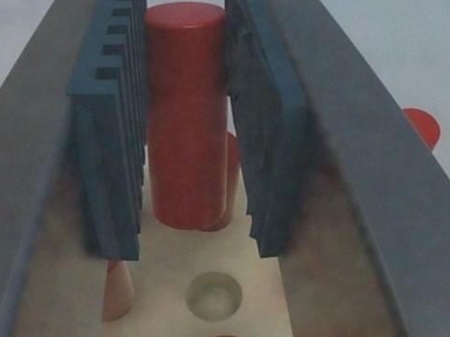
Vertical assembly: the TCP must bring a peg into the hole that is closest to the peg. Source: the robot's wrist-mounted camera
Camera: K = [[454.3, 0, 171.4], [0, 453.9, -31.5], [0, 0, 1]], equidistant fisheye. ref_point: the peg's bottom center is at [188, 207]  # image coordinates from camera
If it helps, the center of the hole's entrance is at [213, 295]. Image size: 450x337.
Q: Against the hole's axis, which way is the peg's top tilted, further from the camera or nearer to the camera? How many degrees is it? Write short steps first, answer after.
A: Bottom at [188, 207]
30 mm back along its center line: [185, 70]
If it were straight, that would be at [185, 103]
The difference has a component of 39.7 px further from the camera
At about 4.31 px/mm, that's 39.7 / 4.31 = 9.2 mm
Its top leans asin(9.2 / 30) = 18° that way, so its bottom points nearer to the camera
Answer: 18 deg further
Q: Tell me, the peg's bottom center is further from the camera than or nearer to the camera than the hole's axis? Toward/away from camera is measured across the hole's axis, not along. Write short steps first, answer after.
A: Bottom at [188, 207], hole at [213, 295]
Gap along the axis ≈ 34.4 mm
Pushed straight in, it lands at [190, 273]
Its miss has a component of 21.8 px further from the camera
Scale that way ≈ 3.46 px/mm
Offset = 21.8 / 3.46 = 6.3 mm
Answer: further
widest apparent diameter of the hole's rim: 57 px
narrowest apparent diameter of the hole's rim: 49 px
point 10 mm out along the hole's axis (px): [215, 281]
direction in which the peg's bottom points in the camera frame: [0.03, 0.98, 0.19]
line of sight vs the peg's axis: 49 deg
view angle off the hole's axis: 20 deg
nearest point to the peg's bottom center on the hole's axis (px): [219, 235]
